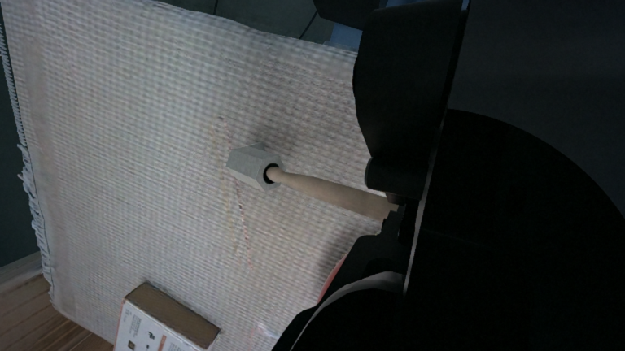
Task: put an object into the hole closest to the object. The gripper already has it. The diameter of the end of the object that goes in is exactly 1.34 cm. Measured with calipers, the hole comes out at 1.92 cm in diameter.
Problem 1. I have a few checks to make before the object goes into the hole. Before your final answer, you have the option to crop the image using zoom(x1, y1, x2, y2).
zoom(230, 120, 330, 220)
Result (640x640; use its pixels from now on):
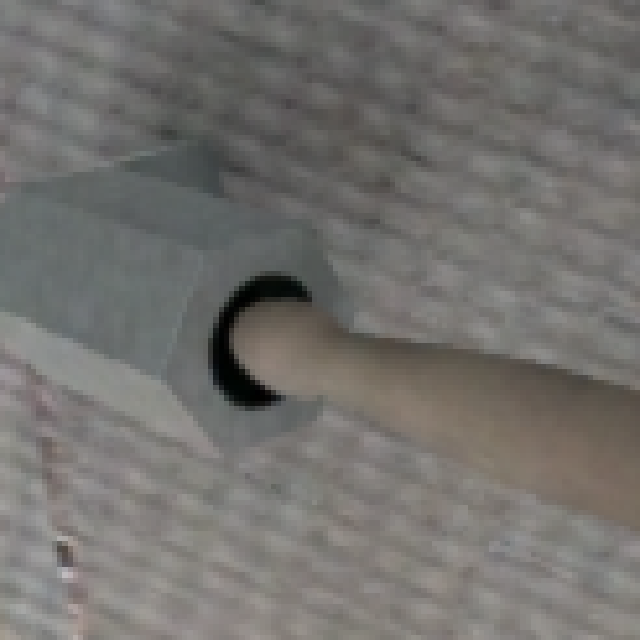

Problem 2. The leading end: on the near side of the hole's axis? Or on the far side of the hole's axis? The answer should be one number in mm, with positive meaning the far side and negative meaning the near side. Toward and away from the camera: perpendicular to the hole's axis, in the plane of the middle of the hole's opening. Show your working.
Leading end at [243, 330], hole at [265, 341]
Gap along the axis ≈ 0.8 mm
Pushed straight in, it lands at [239, 328]
Its miss has a component of 28.7 px to the near side
Scale that way ≈ 5.21 px/mm
Offset = 28.7 / 5.21 = 5.5 mm
Answer: -5.5
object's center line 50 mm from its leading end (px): [513, 419]
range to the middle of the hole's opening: 19.6 cm
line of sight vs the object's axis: 42°
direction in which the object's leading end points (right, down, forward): [-0.78, -0.23, 0.58]
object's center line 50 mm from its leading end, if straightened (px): [506, 430]
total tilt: 2°
